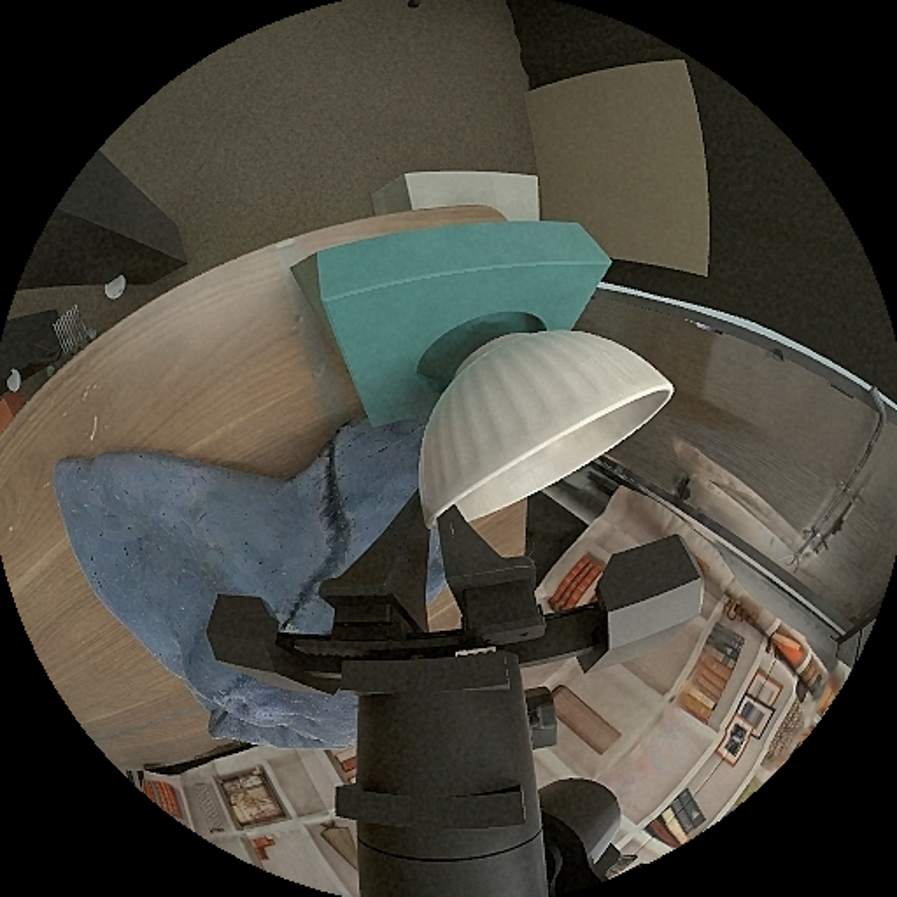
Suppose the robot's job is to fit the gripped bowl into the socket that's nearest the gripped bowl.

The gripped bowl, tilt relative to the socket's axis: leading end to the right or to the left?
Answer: Left

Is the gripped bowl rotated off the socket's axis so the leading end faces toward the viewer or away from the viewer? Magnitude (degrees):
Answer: Away, 1.4 deg

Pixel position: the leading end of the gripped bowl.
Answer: (497, 367)

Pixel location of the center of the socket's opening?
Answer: (483, 358)

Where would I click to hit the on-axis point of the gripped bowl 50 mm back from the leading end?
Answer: (542, 443)

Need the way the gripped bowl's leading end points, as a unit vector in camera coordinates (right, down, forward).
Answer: [-0.41, -0.86, 0.32]

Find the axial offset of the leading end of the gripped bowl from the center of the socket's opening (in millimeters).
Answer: 8 mm

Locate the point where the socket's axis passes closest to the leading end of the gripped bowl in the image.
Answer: (489, 370)

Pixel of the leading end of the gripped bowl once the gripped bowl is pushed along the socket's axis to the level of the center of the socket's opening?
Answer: (492, 356)
